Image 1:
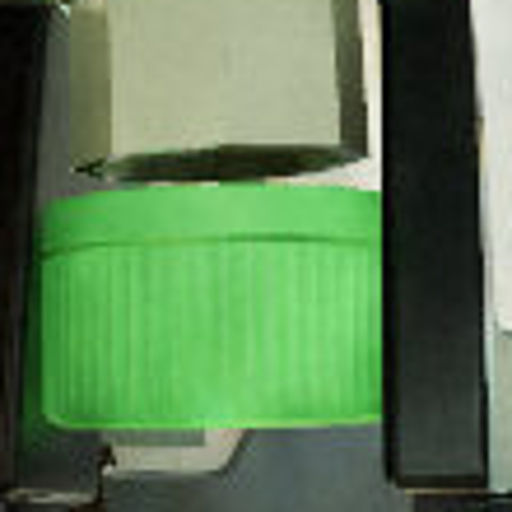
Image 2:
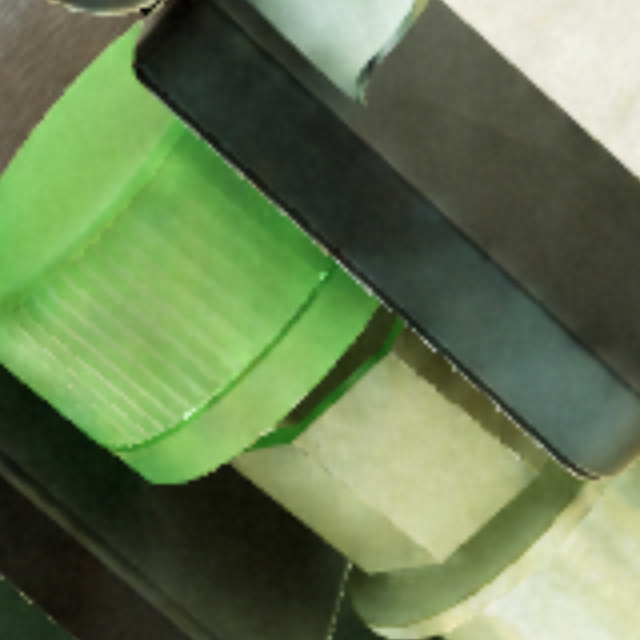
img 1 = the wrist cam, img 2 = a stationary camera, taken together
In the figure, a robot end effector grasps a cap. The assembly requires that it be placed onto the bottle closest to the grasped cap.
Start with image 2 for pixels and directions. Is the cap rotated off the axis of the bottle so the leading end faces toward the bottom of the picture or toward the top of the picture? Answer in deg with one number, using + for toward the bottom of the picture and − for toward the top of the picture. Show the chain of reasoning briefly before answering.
Leading end at [287, 308]
10 mm back along its center line: [161, 206]
If it were straight, that would be at [163, 208]
The difference has a component of 0.2 px toward the top of the picture
At about 17.07 px/mm, that's 0.2 / 17.07 = 0.0 mm
Its rear end leans asin(0.0 / 10) = 0° that way
=> 0
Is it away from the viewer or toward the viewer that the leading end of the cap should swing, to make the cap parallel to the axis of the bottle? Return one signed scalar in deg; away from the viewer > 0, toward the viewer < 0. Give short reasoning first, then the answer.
Leading end at [287, 308]
10 mm back along its center line: [161, 206]
If it were straight, that would be at [163, 208]
The difference has a component of 2.5 px away from the viewer
At about 5.68 px/mm, that's 2.5 / 5.68 = 0.4 mm
Its rear end leans asin(0.4 / 10) = 2° that way, so its leading end points toward the viewer
=> +2
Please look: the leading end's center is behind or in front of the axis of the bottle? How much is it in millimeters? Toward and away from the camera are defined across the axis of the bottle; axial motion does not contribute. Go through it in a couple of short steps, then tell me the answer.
Image 2: leading end at [287, 308], bottle at [332, 315]
Image 1: leading end at [224, 211], bottle at [222, 165]
Let g be the gap along the axis, d the offset away from image 2's camera, and s the offset downward in image 2
s ≈ 1.3 mm
In image 2 it looks 2.3 mm out along the axis: 0.93 g + 0.36 d = 2.3
In image 1 it looks 0.0 mm across the axis (right is positive): -0.64 d - 0.77 s = 0.0
Solving: g = 3.1 mm, d = -1.6 mm
=> In front, 1.6 mm
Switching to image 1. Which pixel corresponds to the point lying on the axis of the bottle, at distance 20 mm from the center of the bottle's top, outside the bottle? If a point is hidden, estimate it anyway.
[237, 444]
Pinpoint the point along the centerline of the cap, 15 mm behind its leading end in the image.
[229, 417]
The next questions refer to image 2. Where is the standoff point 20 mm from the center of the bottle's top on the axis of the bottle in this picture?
[84, 114]
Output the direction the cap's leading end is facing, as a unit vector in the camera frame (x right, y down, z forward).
[0.76, 0.60, 0.23]
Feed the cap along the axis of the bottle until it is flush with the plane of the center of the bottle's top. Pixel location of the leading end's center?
[325, 339]
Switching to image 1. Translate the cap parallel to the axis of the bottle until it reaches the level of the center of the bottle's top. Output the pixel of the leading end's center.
[222, 169]
